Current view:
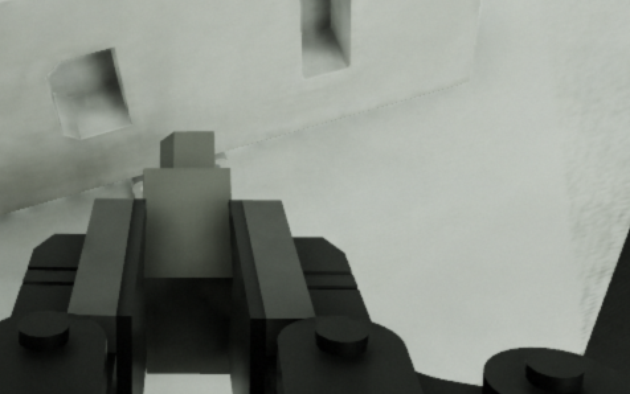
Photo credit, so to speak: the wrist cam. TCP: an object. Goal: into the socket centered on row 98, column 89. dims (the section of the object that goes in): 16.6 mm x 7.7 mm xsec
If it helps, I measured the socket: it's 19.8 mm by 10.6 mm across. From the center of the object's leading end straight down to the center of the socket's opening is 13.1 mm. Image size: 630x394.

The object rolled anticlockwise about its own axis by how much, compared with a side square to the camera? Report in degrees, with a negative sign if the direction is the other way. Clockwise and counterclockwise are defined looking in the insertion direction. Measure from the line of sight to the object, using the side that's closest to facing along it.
1
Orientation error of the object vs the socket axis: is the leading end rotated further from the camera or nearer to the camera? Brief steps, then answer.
If it were straight, the object would be seen about 58° from end-on
It's seen about 48° from end-on
Its tail end leans 58 - 48 = 10° nearer to the camera, so its leading end points further from the camera
Answer: further
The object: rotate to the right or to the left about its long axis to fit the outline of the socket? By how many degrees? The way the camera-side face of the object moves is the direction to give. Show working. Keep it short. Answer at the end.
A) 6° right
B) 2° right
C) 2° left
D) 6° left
Across its leading end, its midline runs from x=161, y=170 to x=214, y=170
Matched to the socket, that would run from x=161, y=172 to x=214, y=168
So it's rolled about 6° to the right
Answer: D
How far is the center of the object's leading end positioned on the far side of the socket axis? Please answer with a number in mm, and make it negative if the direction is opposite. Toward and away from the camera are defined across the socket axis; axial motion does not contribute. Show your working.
Leading end at x=188, y=170, socket at x=89, y=98
Gap along the axis ≈ 13.1 mm
Pushed straight in, it lands at x=164, y=100
Its miss has a component of 25.0 px further from the camera
Scale that way ≈ 3.92 px/mm
Offset = 25.0 / 3.92 = 6.4 mm
Answer: 6.4
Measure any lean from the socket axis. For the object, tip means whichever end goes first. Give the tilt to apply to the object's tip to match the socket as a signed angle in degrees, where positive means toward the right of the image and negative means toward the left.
-14°
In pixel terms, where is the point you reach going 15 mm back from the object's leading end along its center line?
x=188, y=254
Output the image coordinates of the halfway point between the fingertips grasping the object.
x=187, y=291
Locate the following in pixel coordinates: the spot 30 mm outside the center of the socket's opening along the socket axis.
x=138, y=273
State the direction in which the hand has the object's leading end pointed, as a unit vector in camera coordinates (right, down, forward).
[0.04, -0.63, 0.77]
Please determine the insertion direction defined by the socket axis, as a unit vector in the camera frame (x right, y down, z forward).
[-0.23, -0.71, 0.67]
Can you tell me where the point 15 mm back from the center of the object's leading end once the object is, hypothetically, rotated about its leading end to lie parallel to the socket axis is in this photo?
x=217, y=259
